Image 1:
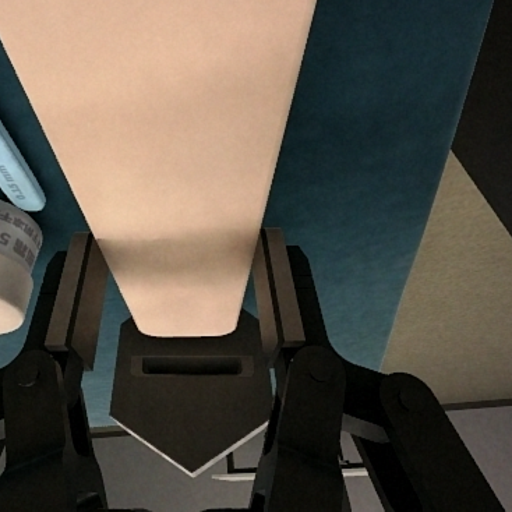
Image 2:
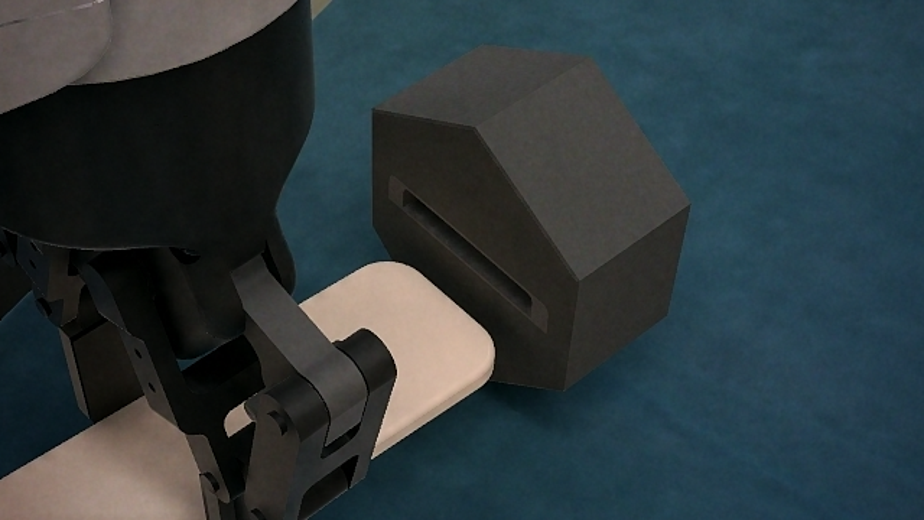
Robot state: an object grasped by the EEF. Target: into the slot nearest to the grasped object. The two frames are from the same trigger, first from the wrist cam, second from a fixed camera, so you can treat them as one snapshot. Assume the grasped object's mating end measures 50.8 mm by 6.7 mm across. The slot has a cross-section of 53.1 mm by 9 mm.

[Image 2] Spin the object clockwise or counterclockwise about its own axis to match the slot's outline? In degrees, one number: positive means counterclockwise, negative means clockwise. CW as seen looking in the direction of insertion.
-1
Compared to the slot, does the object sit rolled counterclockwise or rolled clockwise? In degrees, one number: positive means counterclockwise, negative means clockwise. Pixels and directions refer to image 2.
1
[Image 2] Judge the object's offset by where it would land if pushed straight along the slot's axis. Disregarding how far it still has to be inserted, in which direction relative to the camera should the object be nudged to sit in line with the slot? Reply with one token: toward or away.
toward
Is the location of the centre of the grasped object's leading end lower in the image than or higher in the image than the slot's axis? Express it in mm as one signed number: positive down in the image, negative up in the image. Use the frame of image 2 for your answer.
10.4
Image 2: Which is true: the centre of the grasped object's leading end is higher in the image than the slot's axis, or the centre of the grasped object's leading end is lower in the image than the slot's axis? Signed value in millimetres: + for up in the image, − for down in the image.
-10.4
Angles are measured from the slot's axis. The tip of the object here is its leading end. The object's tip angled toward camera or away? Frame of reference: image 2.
away
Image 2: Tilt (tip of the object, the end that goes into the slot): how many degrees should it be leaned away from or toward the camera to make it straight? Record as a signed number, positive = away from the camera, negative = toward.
-3°
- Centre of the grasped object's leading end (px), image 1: (187, 331)
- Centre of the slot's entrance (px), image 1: (191, 365)
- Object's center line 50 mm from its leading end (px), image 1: (183, 294)
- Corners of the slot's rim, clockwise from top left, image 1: (142, 357), (241, 357), (242, 374), (141, 374)
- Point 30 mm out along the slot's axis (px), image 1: (190, 346)
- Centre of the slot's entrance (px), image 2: (465, 250)
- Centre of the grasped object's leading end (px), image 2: (451, 304)
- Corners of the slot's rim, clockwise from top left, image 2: (403, 186), (533, 296), (530, 317), (402, 207)
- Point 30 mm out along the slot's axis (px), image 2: (382, 305)
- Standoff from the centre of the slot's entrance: 6.4 mm
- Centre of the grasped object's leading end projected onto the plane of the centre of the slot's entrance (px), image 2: (468, 293)
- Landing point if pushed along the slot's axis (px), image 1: (188, 335)
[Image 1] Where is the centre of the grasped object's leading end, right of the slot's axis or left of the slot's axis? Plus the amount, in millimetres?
Left, 0.8 mm
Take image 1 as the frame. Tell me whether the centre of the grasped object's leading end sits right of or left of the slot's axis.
Left
